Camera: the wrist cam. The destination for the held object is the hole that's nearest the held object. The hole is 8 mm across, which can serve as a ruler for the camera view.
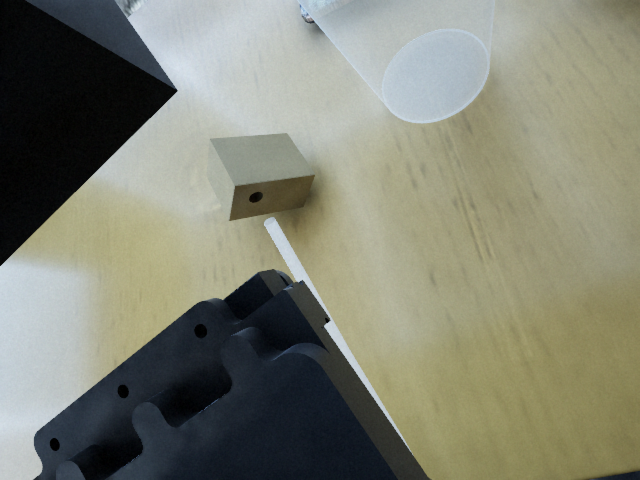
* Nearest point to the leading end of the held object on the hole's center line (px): [266, 216]
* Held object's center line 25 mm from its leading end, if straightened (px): [289, 257]
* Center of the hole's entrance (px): [256, 197]
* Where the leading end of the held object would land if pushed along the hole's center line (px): [259, 202]
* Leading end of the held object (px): [269, 221]
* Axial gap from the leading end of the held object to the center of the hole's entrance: 14.2 mm
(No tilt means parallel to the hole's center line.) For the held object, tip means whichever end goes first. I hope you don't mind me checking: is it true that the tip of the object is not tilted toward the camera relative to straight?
No
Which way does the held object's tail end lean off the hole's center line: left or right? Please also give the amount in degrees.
1 deg right
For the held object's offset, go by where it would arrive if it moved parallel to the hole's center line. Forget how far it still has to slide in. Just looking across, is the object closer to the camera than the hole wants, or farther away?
farther away
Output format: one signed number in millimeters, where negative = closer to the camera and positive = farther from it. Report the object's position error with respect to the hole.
5.2
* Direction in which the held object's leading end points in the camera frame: [-0.49, -0.77, 0.40]
